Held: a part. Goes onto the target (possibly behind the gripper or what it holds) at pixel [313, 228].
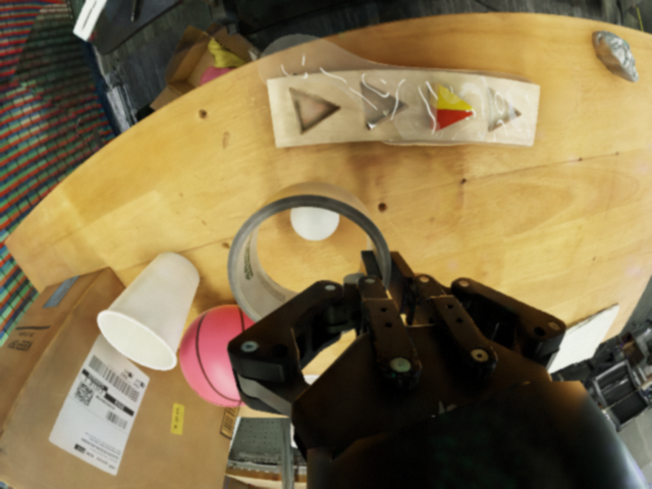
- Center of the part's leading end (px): (310, 244)
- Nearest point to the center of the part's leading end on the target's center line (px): (310, 244)
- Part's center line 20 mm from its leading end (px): (308, 255)
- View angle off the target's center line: 32°
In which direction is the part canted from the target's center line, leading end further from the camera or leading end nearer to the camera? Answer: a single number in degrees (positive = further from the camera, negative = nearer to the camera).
15
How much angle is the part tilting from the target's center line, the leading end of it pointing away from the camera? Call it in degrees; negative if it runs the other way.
15
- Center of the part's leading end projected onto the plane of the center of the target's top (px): (312, 228)
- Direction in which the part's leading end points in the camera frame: [0.00, -0.35, 0.94]
